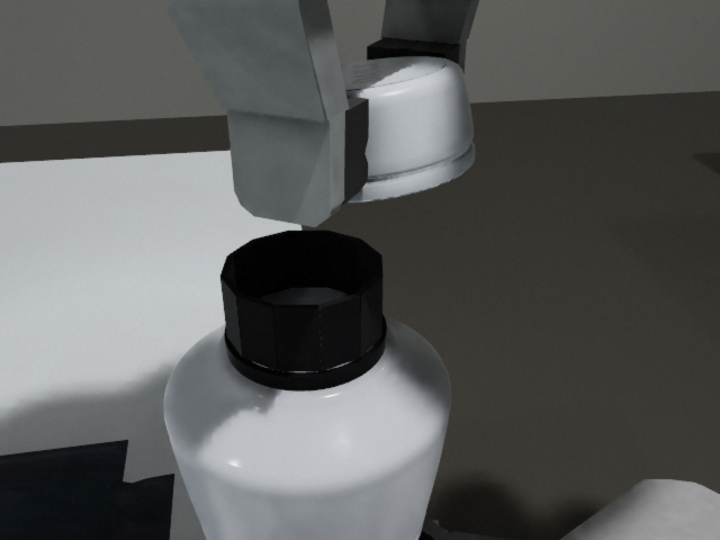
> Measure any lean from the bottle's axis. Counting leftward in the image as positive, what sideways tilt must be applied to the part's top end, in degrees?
-7°
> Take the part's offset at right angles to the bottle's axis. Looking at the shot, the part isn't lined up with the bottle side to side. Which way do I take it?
Left
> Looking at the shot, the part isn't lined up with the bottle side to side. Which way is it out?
Right
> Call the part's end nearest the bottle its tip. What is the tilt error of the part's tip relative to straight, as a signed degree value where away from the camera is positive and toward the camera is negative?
-6°
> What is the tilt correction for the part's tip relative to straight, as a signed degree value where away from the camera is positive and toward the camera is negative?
+6°
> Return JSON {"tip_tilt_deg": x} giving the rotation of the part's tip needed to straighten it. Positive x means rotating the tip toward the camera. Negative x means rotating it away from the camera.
{"tip_tilt_deg": -6}
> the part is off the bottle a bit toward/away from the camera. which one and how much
away, 1.8 mm
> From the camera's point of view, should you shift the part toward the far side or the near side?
The near side
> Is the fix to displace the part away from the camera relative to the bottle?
No
